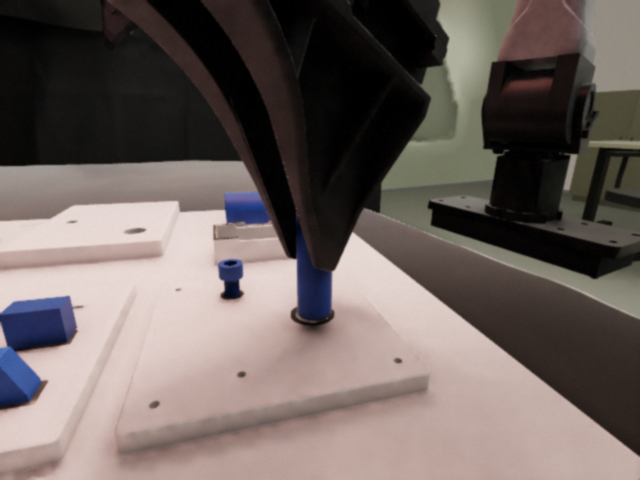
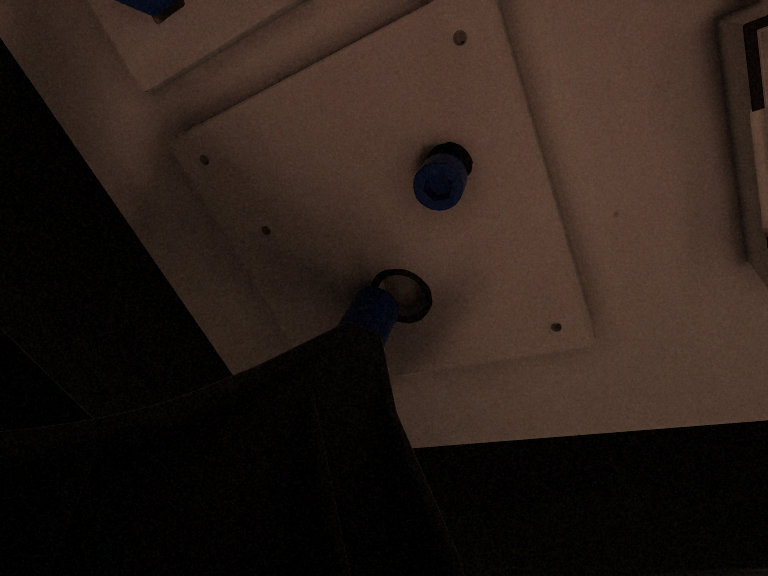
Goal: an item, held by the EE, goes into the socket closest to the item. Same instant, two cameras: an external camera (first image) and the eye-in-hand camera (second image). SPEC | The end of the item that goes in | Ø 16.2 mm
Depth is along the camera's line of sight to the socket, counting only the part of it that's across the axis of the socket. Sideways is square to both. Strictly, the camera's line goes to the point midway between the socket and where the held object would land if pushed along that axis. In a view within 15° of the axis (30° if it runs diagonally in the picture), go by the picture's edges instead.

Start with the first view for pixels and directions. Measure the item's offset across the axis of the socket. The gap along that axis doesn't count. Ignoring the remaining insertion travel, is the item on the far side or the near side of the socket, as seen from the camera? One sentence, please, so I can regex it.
It is on the near side.
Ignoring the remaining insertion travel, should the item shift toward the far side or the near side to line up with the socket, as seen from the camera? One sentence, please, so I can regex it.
It should shift toward the far side.
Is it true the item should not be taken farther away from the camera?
No
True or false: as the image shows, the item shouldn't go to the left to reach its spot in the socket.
False
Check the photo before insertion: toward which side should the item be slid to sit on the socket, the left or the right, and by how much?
The left, 0.9 mm
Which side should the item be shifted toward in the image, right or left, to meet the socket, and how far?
Left, 0.9 mm
